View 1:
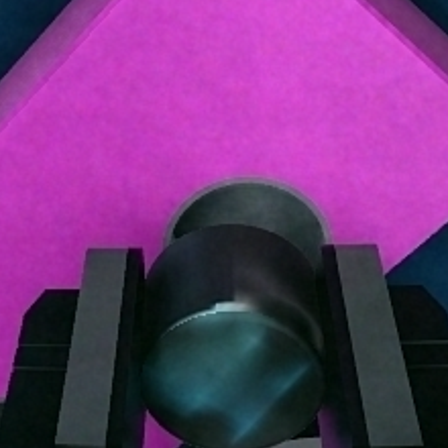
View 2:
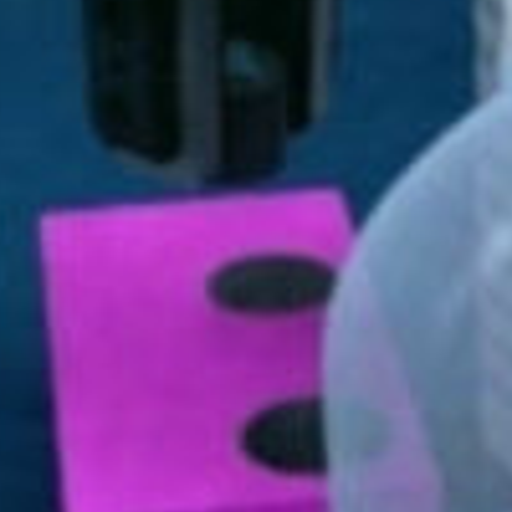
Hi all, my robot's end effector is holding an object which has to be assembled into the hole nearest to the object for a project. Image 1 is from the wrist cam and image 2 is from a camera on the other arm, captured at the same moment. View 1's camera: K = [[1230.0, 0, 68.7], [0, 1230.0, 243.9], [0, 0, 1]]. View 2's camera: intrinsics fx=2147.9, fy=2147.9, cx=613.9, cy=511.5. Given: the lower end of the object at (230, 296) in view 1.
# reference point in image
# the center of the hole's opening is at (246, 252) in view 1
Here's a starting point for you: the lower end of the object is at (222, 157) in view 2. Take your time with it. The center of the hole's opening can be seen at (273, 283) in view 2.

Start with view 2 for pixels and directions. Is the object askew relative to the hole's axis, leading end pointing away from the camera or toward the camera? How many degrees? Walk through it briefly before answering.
If it were straight, the object would be seen about 66° from end-on
It's seen about 63° from end-on
Its tail end leans 66 - 63 = 3° toward the camera, so its leading end points away from the camera
=> Away, 3 degrees

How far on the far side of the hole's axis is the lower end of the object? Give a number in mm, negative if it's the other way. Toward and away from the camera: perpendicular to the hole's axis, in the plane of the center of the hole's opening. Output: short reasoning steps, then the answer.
View 2: leading end at (222, 157), hole at (273, 283)
View 1: leading end at (230, 296), hole at (246, 252)
Let g be the gap along the axis, d the offset away from view 2's camera, and s the offset to the right in view 2
s ≈ -7.2 mm
In view 2 it looks 22.5 mm out along the axis: 0.89 g + 0.46 d = 22.5
In view 1 it looks 5.5 mm out along the axis: 0.49 g - 0.55 d + 0.68 s = 5.5
Solving: g = 24.0 mm, d = 2.5 mm
=> 2.5

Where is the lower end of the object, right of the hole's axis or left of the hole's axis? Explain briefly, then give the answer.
Leading end at (222, 157), hole at (273, 283)
Gap along the axis ≈ 24.0 mm
Pushed straight in, it lands at (232, 278)
Its miss has a component of 40.0 px left
Scale that way ≈ 5.54 px/mm
Offset = 40.0 / 5.54 = 7.2 mm
=> Left

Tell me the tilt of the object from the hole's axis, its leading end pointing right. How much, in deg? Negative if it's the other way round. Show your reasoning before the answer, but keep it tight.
Leading end at (222, 157)
10 mm back along its center line: (221, 106)
If it were straight, that would be at (218, 104)
The difference has a component of 3.5 px right
At about 5.82 px/mm, that's 3.5 / 5.82 = 0.6 mm
Its tail end leans asin(0.6 / 10) = 3° that way, so its leading end points left
=> -3
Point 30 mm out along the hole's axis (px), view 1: (253, 369)
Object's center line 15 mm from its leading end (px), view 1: (232, 370)
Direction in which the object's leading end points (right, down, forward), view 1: [0.09, -0.55, 0.83]
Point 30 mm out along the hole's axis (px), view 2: (262, 130)
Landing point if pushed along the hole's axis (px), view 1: (227, 210)
